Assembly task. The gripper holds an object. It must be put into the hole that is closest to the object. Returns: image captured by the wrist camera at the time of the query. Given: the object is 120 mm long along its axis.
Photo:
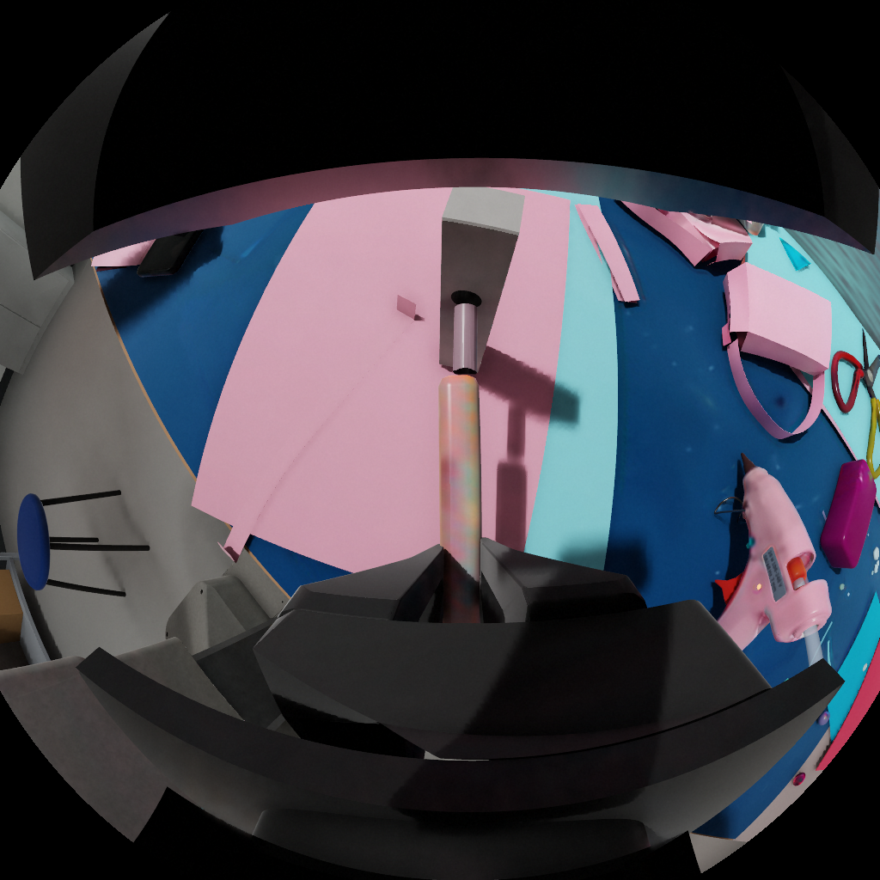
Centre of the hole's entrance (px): (466, 299)
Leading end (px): (465, 308)
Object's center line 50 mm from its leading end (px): (468, 438)
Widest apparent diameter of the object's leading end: 23 px
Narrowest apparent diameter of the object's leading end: 10 px
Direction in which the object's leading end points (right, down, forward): [0.00, -1.00, 0.10]
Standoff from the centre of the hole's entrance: 4.0 mm
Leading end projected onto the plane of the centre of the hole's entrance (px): (467, 300)
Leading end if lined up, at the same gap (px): (464, 307)
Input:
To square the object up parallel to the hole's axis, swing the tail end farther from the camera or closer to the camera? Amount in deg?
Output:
Closer, 5 deg
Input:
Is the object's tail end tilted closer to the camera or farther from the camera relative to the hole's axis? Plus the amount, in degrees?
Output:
Farther, 5 deg
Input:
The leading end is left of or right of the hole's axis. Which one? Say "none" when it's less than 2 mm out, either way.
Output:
none
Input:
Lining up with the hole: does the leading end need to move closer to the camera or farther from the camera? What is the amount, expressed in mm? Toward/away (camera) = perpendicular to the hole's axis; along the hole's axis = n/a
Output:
Closer, 0.2 mm
